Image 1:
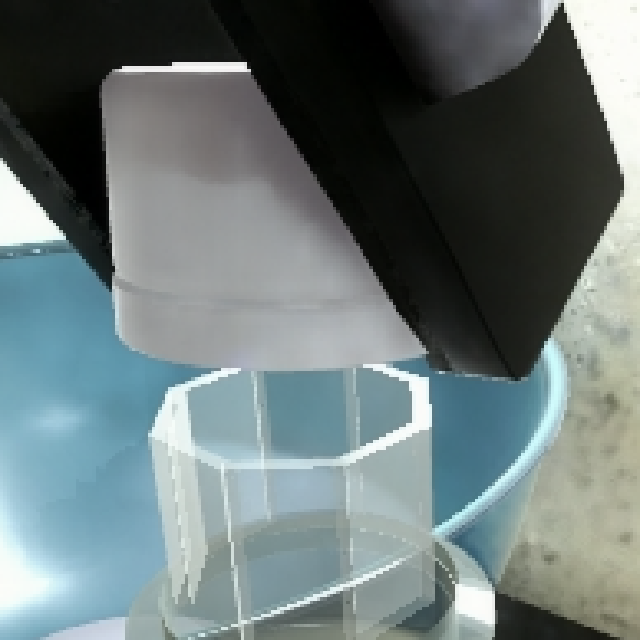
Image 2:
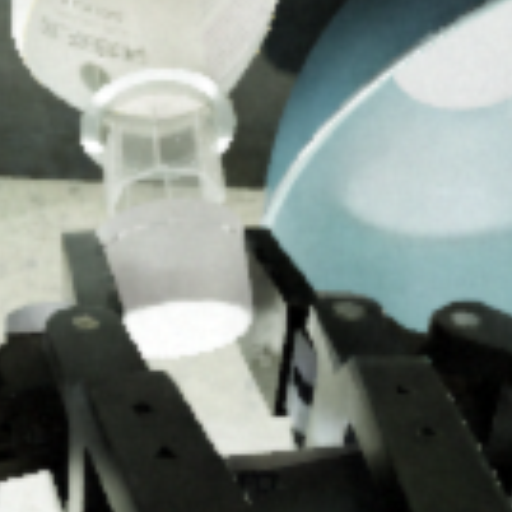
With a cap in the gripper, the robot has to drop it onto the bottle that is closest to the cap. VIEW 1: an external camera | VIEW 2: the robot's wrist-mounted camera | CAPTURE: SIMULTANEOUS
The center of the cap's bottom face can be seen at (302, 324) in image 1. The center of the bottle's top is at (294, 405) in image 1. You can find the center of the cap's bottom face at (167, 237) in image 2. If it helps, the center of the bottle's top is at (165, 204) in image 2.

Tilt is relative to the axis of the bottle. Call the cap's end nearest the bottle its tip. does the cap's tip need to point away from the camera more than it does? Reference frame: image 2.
yes

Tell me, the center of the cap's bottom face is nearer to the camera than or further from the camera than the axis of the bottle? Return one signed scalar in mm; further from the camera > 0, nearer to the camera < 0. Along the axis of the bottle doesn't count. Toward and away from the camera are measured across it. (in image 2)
1.9

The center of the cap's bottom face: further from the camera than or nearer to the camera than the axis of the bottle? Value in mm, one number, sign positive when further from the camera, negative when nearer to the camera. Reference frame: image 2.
1.9
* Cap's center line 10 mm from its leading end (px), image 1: (297, 199)
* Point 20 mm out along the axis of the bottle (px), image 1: (274, 162)
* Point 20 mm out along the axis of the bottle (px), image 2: (173, 290)
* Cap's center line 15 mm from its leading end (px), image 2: (176, 307)
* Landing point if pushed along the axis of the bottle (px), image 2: (165, 210)
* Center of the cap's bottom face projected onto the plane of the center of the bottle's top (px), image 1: (308, 397)

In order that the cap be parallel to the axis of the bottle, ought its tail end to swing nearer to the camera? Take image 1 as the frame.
Yes
